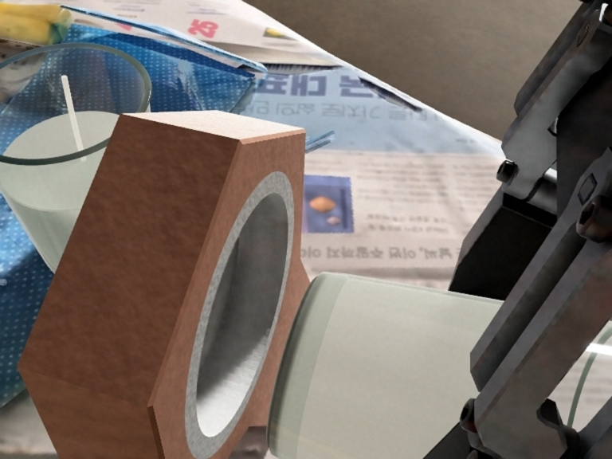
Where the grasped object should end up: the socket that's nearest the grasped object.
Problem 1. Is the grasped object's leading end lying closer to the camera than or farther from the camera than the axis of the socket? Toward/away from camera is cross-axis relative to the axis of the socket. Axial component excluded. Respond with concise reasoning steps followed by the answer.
Leading end at (295, 360), socket at (248, 312)
Gap along the axis ≈ 9.3 mm
Pushed straight in, it lands at (265, 351)
Its miss has a component of 26.0 px farther from the camera
Scale that way ≈ 0.85 px/mm
Offset = 26.0 / 0.85 = 30.6 mm
=> farther
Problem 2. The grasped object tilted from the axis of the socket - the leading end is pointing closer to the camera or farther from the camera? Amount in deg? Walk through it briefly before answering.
If it were straight, the grasped object would be seen about 81° from end-on
It's seen about 81° from end-on
Its tail end leans 81 - 81 = 0°
=> 0°
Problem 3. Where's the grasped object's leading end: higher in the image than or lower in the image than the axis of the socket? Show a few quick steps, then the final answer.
Leading end at (295, 360), socket at (248, 312)
Gap along the axis ≈ 9.3 mm
Pushed straight in, it lands at (265, 351)
Its miss has a component of 32.6 px down in the image
Scale that way ≈ 3.82 px/mm
Offset = 32.6 / 3.82 = 8.5 mm
=> lower
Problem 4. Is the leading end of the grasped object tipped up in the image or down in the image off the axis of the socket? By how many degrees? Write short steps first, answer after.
Leading end at (295, 360)
30 mm back along its center line: (399, 390)
If it were straight, that would be at (399, 389)
The difference has a component of 0.8 px down in the image
At about 3.7 px/mm, that's 0.8 / 3.7 = 0.2 mm
Its tail end leans asin(0.2 / 30) = 0° that way
=> 0°
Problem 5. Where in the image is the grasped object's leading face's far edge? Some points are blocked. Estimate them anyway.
(308, 361)
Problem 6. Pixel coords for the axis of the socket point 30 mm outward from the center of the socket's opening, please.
(368, 345)
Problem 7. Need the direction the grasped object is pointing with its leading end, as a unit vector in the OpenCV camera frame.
[-0.95, -0.24, 0.19]
